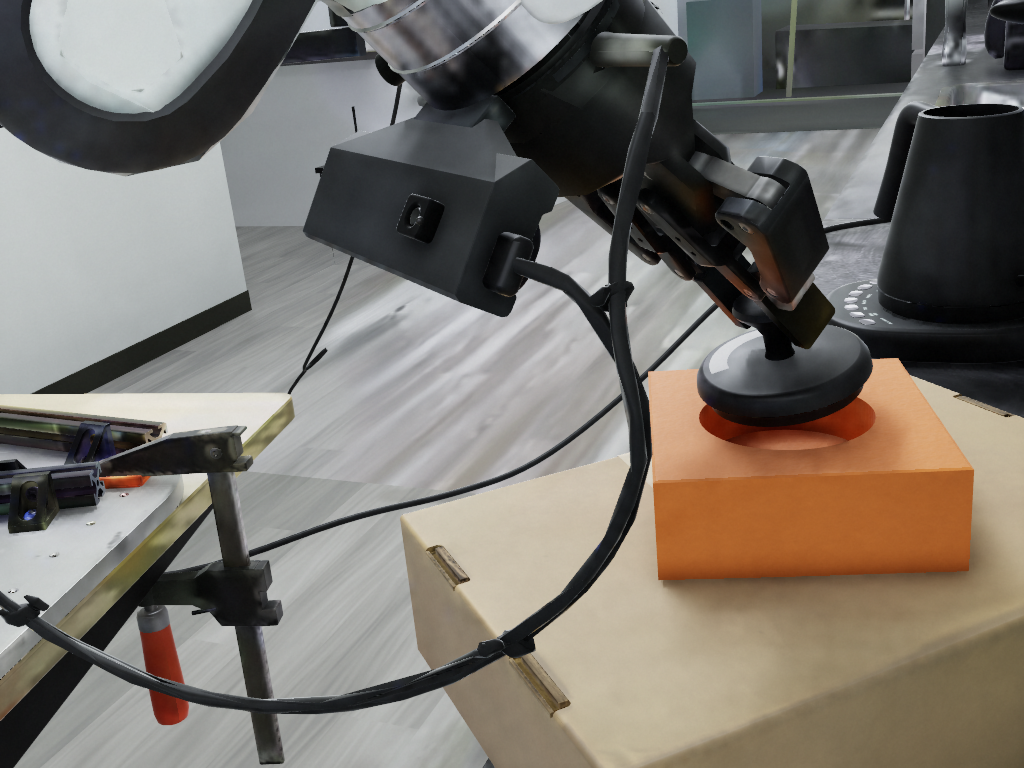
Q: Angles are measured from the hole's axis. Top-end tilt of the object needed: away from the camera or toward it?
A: The top end needs tilting 7° away from the camera.
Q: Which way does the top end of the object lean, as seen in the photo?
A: Left
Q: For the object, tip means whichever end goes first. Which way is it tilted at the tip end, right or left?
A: right
